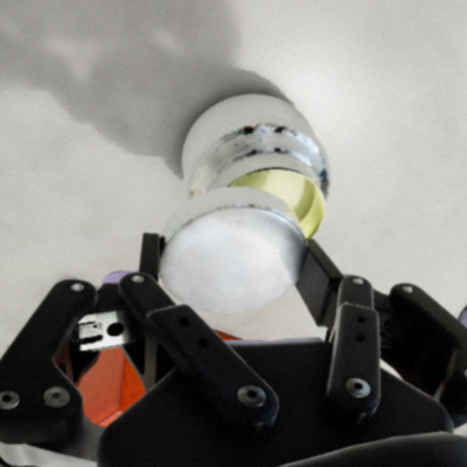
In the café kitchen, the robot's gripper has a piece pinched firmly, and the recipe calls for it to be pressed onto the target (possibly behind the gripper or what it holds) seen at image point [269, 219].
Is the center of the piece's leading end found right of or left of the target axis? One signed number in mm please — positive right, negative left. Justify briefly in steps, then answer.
Leading end at x=231, y=247, target at x=269, y=219
Gap along the axis ≈ 18.9 mm
Pushed straight on, it lands at x=226, y=219
Its miss has a component of 41.6 px left
Scale that way ≈ 2.08 px/mm
Offset = 41.6 / 2.08 = 20.0 mm
So: -20.0
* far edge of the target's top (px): x=276, y=259
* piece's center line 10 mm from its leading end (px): x=233, y=263
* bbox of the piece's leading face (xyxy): [158, 185, 301, 295]
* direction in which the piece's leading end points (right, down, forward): [0.02, -0.61, 0.79]
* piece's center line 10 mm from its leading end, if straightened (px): x=233, y=263
